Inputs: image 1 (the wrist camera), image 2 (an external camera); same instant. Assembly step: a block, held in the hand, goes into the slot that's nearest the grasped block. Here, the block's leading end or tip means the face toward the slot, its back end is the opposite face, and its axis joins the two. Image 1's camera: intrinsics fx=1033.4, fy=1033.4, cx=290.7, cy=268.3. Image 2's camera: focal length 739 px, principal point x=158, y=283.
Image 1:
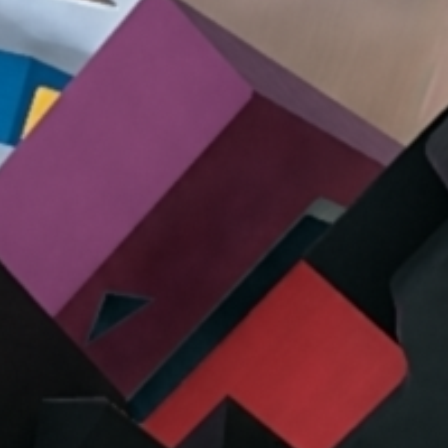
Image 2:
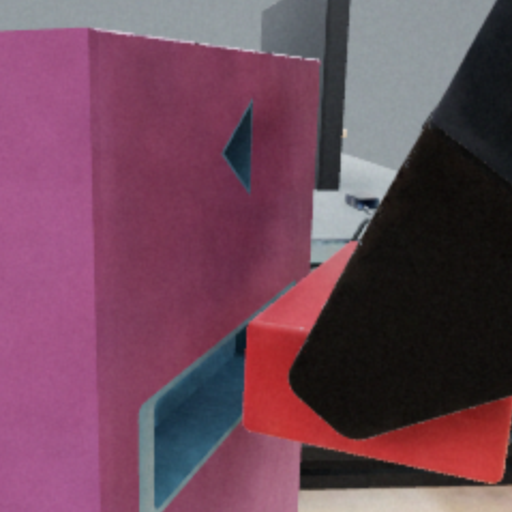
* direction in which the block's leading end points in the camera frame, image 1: [-0.61, -0.70, 0.37]
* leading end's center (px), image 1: x=237, y=344
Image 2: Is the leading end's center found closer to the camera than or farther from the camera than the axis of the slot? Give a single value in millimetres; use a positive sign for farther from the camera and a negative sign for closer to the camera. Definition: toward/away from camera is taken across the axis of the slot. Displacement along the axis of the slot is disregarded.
0
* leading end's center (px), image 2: x=304, y=316
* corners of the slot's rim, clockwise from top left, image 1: x=306, y=213, x=338, y=225, x=146, y=424, x=104, y=425
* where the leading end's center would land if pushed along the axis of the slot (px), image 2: x=246, y=308
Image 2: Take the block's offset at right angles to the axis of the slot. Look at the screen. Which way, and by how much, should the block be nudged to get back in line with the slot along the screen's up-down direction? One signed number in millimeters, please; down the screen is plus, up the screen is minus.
+12 mm
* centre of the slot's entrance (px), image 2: x=236, y=378
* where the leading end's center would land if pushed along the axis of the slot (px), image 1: x=208, y=307
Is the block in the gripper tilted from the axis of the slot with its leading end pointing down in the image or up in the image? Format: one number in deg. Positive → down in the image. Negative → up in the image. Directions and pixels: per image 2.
-1
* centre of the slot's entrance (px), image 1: x=220, y=325
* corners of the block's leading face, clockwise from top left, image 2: x=244, y=320, x=347, y=239, x=341, y=313, x=239, y=432
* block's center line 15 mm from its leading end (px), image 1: x=285, y=403
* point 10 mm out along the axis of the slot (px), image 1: x=249, y=361
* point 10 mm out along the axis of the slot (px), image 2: x=295, y=388
